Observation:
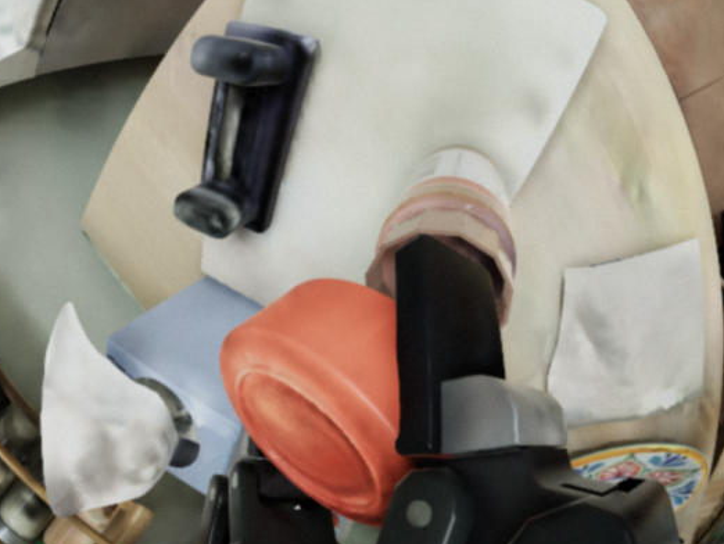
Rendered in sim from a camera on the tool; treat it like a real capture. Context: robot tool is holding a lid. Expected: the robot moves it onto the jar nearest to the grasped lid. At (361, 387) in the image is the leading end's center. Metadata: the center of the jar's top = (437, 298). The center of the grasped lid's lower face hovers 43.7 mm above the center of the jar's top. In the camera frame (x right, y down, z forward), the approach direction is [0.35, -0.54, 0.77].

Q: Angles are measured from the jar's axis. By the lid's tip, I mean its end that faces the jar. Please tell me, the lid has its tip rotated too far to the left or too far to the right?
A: Too far to the right.

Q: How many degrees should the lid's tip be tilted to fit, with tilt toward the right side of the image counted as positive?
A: -18°

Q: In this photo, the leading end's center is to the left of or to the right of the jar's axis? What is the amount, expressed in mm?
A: Left, 11.9 mm

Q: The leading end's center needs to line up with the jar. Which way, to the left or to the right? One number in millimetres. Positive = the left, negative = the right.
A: -11.9

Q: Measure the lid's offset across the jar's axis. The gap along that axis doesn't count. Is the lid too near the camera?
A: Yes

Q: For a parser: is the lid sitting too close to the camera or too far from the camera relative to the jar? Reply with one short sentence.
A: It is too close to the camera.

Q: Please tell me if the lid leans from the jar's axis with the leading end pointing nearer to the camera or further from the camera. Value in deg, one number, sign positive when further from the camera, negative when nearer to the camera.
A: 0

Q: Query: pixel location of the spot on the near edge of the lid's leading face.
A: (385, 293)

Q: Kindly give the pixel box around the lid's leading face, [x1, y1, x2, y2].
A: [275, 277, 474, 470]

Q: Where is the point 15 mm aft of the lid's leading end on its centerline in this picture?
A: (319, 429)

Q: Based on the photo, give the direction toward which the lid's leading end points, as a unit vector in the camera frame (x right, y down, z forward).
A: [0.62, -0.42, 0.67]

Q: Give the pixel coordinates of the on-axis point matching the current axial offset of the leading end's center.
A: (409, 406)

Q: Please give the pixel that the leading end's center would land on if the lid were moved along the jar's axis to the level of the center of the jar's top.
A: (402, 285)
